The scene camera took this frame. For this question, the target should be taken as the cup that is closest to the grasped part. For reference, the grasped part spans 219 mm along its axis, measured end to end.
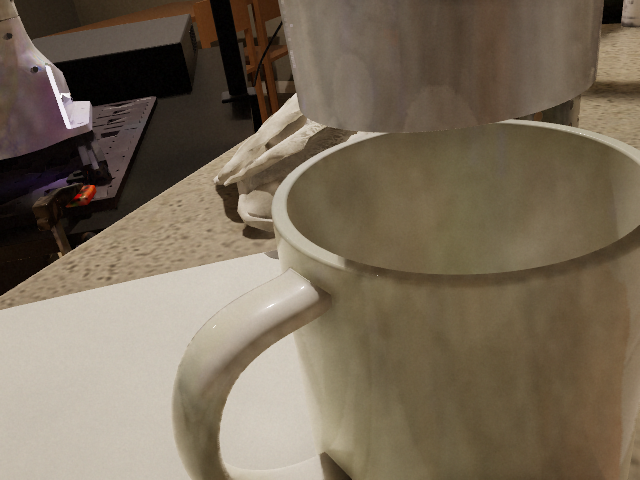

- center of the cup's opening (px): [456, 179]
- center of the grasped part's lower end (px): [439, 83]
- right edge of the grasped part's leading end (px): [593, 66]
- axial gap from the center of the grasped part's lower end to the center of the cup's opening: 21.7 mm
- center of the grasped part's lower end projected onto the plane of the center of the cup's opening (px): [441, 166]
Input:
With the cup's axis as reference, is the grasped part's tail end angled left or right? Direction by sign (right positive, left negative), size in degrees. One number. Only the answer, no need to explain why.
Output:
-1
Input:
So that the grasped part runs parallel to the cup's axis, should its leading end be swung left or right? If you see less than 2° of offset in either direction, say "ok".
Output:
ok
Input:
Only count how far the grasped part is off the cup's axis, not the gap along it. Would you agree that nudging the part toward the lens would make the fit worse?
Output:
No
